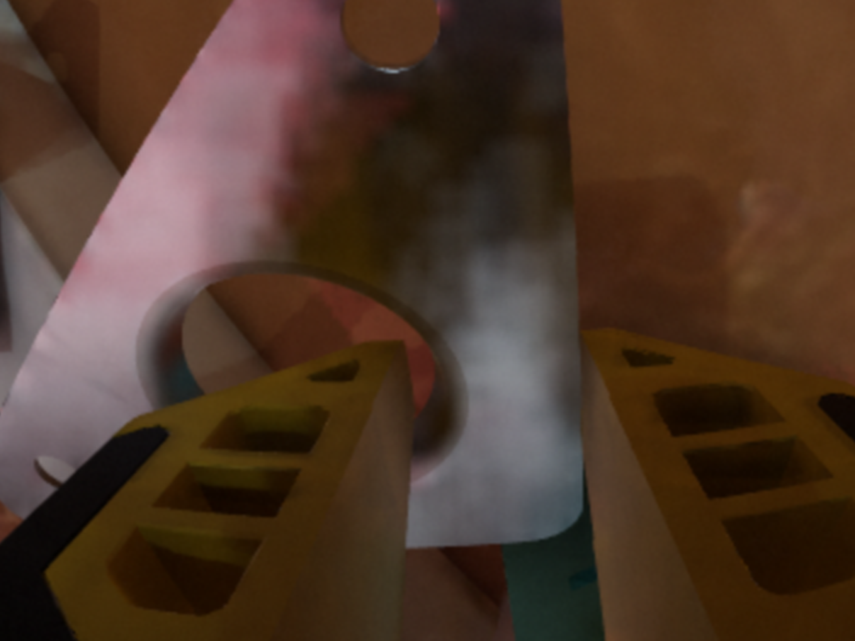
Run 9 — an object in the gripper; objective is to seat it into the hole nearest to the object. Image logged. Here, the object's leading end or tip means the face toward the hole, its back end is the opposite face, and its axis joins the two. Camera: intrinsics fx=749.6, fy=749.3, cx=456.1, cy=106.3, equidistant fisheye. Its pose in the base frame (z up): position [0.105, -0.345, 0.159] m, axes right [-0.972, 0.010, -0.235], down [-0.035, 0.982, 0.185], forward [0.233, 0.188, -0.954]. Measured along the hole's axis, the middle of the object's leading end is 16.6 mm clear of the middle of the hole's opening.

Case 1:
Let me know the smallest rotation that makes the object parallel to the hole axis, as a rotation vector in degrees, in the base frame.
[-4, -8, -7]

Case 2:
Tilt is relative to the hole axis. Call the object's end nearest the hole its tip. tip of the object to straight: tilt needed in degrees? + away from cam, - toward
+12°

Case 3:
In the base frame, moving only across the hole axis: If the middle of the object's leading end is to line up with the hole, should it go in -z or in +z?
+z

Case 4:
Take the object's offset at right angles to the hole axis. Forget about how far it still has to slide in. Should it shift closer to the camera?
Yes

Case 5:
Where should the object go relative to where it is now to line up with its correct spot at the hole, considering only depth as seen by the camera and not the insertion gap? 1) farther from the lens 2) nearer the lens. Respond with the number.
2

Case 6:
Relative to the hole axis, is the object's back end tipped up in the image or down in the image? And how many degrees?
Up, 1°

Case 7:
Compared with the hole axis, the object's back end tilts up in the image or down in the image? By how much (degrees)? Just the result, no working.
Up, 1°

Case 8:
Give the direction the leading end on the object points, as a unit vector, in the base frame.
[-0.73, 0.61, -0.31]

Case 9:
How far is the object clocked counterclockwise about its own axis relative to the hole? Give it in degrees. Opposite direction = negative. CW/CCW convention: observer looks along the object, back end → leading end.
1

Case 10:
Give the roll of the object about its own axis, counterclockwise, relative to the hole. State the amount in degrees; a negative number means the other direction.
1

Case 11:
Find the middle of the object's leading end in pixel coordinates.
[566, 525]

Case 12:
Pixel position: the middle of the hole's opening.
[638, 551]

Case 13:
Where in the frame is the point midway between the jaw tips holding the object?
[492, 367]

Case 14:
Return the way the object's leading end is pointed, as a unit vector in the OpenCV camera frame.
[0.79, 0.57, 0.24]

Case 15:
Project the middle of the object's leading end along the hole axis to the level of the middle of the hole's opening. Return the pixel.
[624, 546]

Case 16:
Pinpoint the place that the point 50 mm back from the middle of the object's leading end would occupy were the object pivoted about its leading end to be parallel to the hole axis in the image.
[303, 407]
